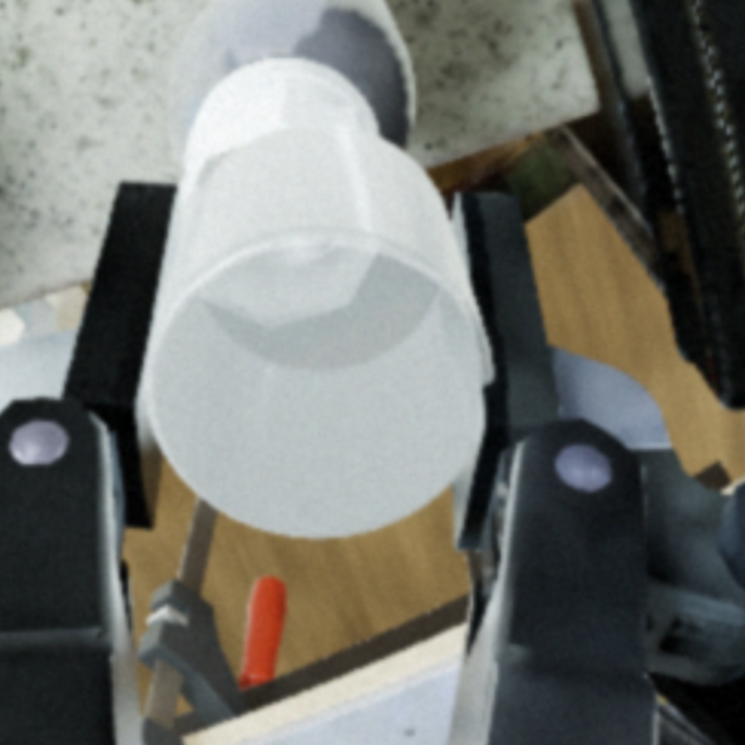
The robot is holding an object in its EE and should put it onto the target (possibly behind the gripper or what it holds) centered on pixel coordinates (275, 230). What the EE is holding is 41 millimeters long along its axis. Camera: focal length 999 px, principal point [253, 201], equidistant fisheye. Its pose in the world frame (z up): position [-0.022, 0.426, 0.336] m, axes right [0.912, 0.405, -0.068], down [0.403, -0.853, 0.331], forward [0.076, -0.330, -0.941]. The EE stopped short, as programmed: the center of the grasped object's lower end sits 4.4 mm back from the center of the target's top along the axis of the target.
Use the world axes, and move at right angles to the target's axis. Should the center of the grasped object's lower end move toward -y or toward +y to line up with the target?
-y
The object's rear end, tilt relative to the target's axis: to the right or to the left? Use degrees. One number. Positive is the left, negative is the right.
0.0
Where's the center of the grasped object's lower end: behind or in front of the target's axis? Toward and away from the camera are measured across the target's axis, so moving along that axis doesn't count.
behind
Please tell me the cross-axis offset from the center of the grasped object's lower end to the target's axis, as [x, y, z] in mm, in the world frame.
[-6.2, -0.7, 0.0]
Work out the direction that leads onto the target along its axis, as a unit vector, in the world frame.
[0.00, 0.00, -1.00]
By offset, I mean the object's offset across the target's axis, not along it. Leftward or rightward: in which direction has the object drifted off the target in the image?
Rightward
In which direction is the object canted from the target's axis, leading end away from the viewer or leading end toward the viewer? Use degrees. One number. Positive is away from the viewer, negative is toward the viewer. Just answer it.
3.2
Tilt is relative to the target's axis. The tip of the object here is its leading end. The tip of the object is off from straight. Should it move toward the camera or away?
toward
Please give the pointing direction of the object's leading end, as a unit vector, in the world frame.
[0.02, -0.05, -1.00]
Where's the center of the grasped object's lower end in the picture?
[318, 256]
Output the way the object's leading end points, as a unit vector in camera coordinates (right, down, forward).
[0.07, -0.28, 0.96]
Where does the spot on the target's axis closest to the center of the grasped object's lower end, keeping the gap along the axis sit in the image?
[274, 242]
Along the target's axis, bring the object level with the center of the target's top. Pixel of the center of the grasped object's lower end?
[319, 243]
